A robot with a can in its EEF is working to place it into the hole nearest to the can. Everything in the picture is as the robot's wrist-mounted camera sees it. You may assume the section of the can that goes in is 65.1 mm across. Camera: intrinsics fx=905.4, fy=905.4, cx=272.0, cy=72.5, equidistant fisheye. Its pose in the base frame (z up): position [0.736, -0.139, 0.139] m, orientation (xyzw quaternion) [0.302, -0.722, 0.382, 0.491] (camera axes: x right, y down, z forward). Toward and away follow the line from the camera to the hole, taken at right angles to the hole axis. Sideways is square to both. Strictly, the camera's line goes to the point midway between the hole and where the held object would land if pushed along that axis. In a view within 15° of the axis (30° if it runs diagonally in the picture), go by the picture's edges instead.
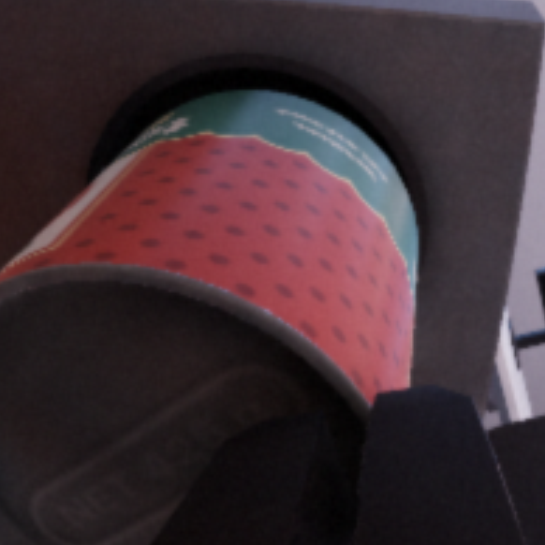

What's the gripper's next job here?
Shift the can 2.8 mm to the left. Then guide it straight in.
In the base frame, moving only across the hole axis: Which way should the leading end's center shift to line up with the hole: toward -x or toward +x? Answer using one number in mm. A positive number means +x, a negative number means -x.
2.1
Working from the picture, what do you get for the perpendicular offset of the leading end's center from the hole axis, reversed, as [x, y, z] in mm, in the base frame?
[2.1, -0.7, -1.9]
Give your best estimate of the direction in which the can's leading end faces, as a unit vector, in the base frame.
[-0.33, -0.94, 0.00]
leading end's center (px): (258, 242)
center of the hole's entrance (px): (251, 224)
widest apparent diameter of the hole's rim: 321 px
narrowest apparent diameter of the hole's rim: 287 px
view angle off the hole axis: 26 degrees
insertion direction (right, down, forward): [0.16, -0.25, 0.95]
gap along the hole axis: 5.1 mm
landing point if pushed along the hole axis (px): (262, 232)
